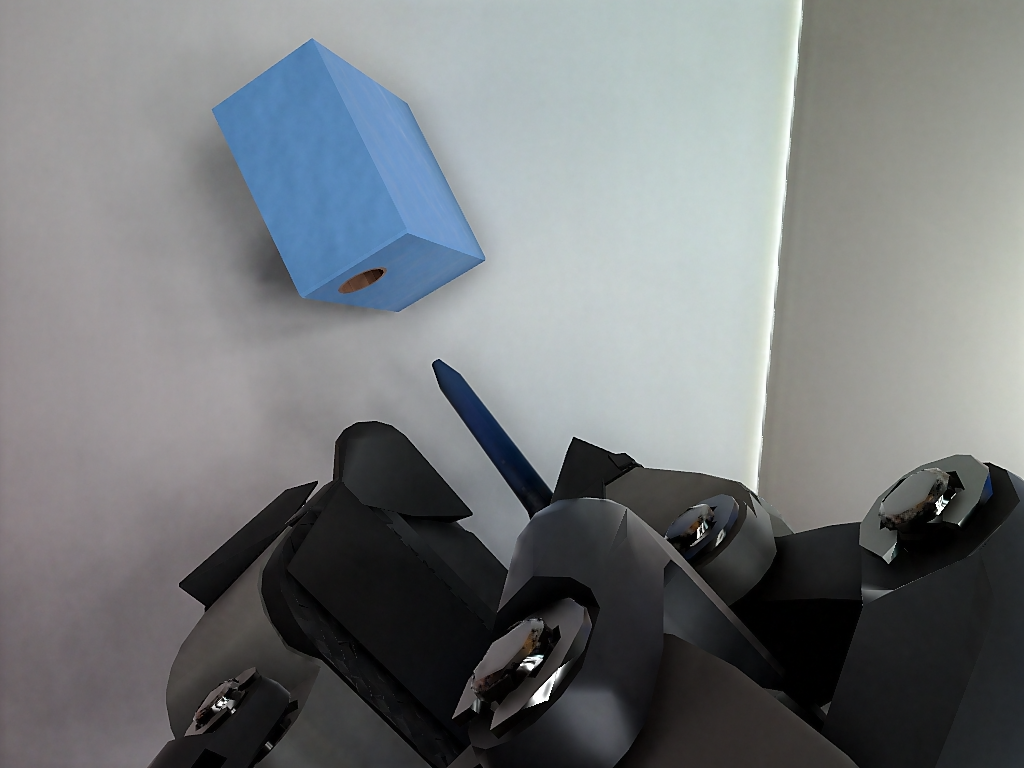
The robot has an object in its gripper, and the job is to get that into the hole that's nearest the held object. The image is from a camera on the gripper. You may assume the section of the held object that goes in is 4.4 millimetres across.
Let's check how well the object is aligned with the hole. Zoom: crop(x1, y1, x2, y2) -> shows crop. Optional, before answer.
crop(210, 180, 610, 580)
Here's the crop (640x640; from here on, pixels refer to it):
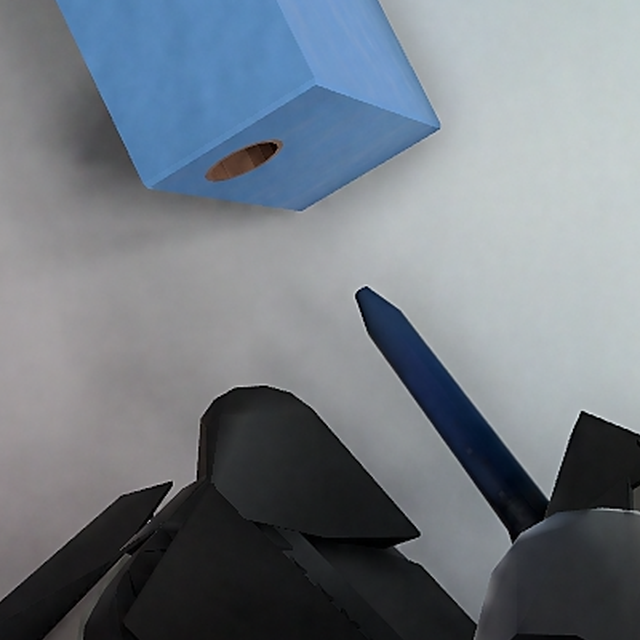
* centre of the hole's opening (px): [244, 160]
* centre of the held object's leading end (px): [361, 291]
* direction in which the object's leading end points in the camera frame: [-0.59, -0.76, 0.29]
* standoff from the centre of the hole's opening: 16.7 mm
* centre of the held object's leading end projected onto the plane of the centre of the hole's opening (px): [286, 140]
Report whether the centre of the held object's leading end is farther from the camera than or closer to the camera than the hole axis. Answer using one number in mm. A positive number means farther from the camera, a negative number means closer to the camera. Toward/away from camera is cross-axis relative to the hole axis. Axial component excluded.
-0.2
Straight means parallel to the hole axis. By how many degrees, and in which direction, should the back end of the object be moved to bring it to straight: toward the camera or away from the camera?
10°, away from the camera
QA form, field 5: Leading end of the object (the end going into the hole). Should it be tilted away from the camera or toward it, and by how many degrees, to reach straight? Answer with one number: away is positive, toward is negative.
-10°
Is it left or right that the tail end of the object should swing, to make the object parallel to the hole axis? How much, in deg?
10° left
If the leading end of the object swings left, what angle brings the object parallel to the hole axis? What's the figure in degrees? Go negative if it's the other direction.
-10
